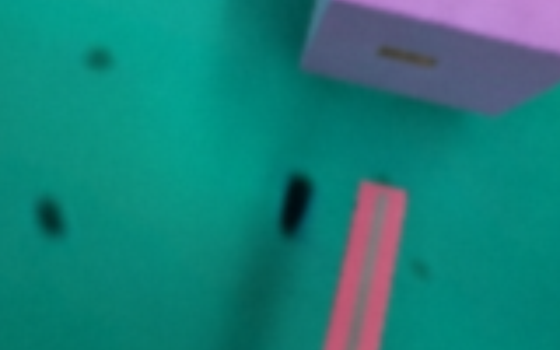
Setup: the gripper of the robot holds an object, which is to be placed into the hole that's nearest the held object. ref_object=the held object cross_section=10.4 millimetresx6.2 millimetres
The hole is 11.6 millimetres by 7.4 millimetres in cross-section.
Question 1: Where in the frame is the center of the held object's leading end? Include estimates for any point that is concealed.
(383, 189)
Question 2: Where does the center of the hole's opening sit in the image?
(407, 56)
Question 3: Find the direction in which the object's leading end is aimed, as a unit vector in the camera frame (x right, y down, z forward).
[0.20, -0.84, 0.51]
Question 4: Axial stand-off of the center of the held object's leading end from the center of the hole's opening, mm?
30.0 mm
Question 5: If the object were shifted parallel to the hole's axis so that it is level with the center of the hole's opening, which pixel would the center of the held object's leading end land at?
(409, 56)
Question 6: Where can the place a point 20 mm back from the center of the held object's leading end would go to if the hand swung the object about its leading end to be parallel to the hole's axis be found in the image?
(364, 284)
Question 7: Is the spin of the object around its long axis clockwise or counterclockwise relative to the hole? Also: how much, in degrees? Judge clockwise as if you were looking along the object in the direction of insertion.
Unclear from this view: probably between 9 degrees clockwise and 25 degrees counterclockwise. A closer look or another angle would help.
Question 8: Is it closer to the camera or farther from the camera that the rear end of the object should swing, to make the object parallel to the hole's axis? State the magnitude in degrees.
13 degrees farther
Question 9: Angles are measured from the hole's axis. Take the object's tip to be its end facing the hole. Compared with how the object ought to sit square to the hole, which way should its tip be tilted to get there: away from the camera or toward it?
Toward it
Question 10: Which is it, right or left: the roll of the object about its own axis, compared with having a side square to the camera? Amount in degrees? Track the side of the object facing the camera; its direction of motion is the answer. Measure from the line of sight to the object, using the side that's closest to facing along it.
Unclear from this view: probably between 18 degrees left and 16 degrees right. A closer look or another angle would help.
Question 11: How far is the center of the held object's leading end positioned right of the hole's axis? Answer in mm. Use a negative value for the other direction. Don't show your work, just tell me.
0.5
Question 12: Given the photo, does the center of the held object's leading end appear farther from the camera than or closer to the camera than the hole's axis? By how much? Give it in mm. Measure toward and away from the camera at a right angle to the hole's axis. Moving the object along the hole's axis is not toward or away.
Can't tell exactly from this view: probably between 5.0 mm closer and 8.0 mm farther. I'd look again from closer, or from another side.
